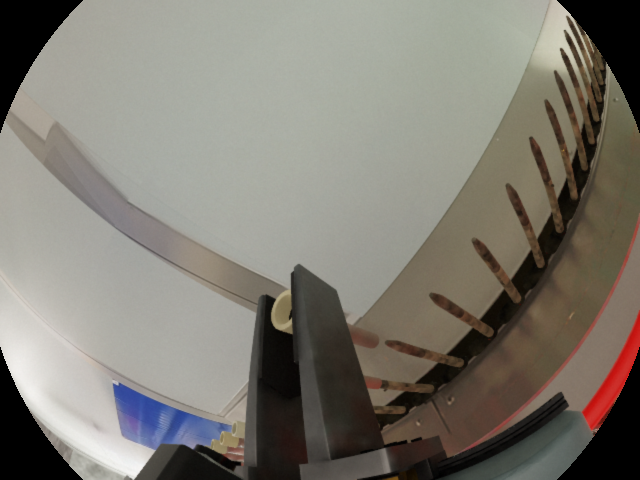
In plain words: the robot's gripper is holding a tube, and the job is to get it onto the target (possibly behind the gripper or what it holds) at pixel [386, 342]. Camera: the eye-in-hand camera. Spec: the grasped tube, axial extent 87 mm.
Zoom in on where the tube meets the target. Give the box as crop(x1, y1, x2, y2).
crop(330, 270, 430, 370)
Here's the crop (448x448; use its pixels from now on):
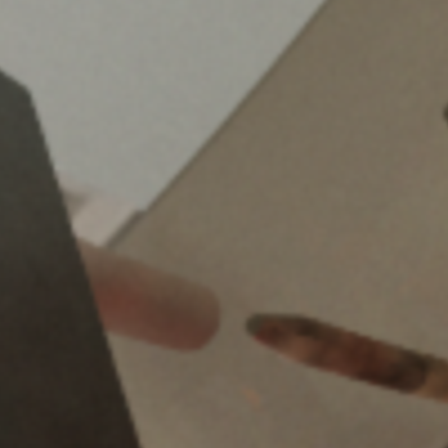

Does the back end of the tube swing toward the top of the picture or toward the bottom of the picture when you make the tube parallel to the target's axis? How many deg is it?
0.2 deg up

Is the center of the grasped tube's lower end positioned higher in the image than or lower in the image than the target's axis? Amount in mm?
2 mm lower

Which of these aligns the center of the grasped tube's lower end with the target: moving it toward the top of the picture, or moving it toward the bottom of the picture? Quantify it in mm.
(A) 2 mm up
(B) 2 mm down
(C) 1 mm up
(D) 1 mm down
A

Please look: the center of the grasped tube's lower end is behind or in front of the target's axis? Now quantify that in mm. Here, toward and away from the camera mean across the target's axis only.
1 mm behind

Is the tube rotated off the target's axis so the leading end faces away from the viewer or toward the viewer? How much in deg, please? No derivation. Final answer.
15.3 deg away
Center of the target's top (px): (253, 324)
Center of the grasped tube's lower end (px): (189, 317)
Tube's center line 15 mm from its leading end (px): (143, 302)
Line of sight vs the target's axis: 43.0 deg
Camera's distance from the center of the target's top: 19.1 cm
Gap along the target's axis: 15 mm
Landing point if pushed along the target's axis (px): (247, 335)
